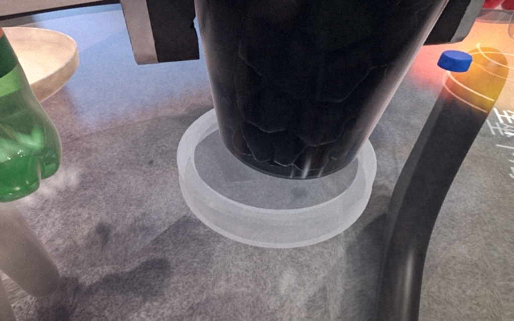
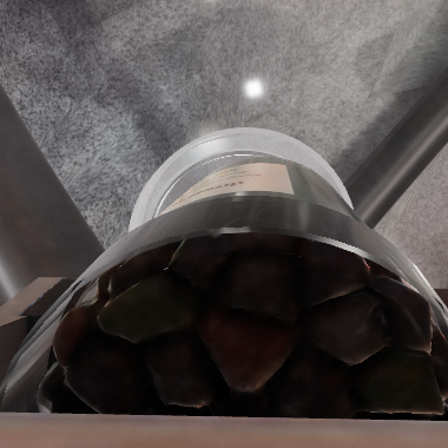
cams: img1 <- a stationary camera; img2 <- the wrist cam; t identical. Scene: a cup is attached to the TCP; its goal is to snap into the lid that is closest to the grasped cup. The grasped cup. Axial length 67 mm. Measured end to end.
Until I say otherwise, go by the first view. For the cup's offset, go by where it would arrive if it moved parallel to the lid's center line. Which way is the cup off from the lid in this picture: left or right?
right
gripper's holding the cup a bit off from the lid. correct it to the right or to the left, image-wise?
to the left
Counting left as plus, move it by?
4.5 mm
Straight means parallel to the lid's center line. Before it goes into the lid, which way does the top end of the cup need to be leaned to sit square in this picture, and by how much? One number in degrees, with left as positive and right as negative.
3°
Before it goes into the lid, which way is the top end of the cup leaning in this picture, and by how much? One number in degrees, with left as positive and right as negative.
-3°
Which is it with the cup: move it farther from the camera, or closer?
Move it closer to the camera, 5.7 mm.
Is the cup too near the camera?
No
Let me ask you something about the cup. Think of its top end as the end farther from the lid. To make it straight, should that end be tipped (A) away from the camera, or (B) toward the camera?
A
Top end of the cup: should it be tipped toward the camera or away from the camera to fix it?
away
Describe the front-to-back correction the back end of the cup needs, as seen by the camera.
Leaning away from the camera
